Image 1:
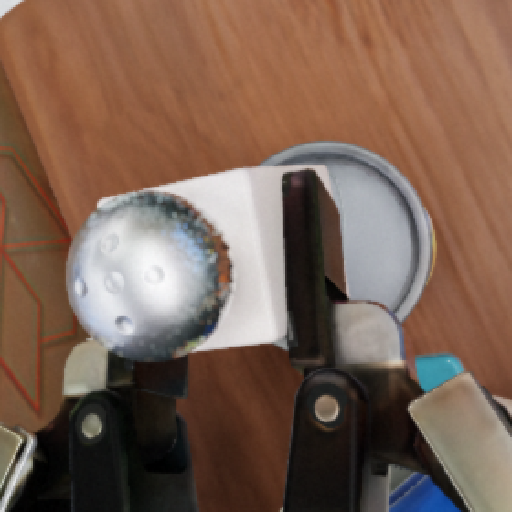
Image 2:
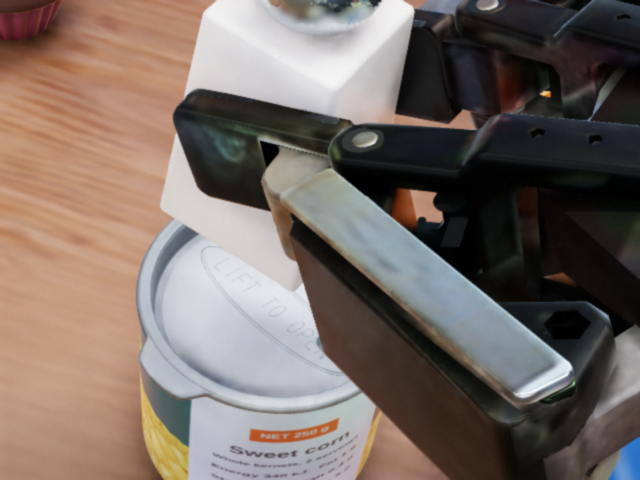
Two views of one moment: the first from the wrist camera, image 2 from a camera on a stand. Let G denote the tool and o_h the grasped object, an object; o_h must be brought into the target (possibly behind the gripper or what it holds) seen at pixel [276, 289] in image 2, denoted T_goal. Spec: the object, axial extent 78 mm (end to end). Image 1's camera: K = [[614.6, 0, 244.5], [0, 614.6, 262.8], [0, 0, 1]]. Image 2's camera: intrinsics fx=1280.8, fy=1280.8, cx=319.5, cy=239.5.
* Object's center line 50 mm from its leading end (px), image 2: (306,34)
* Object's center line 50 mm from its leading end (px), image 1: (195,265)
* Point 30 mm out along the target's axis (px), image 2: (286,208)
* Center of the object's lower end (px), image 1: (272,246)
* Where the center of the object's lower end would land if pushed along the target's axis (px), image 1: (305,245)
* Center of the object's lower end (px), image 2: (271,203)
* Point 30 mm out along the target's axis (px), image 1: (291,250)
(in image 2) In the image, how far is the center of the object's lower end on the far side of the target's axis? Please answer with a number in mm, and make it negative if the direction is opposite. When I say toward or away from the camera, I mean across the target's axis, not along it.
-2.2
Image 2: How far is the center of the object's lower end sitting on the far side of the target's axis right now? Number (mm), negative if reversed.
-2.2
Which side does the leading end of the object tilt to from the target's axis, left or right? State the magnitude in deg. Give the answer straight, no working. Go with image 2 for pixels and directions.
Left, 4°
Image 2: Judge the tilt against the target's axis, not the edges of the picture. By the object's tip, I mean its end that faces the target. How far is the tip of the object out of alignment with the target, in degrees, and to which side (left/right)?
4 degrees, left
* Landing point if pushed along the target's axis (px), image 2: (261,295)
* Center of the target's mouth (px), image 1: (317,249)
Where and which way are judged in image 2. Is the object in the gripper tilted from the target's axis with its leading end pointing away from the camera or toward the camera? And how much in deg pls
Away, 1°
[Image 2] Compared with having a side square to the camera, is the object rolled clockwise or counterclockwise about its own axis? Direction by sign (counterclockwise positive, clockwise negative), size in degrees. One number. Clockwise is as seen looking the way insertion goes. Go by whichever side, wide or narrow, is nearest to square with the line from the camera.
-25
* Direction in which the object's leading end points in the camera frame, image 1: [0.32, -0.09, 0.94]
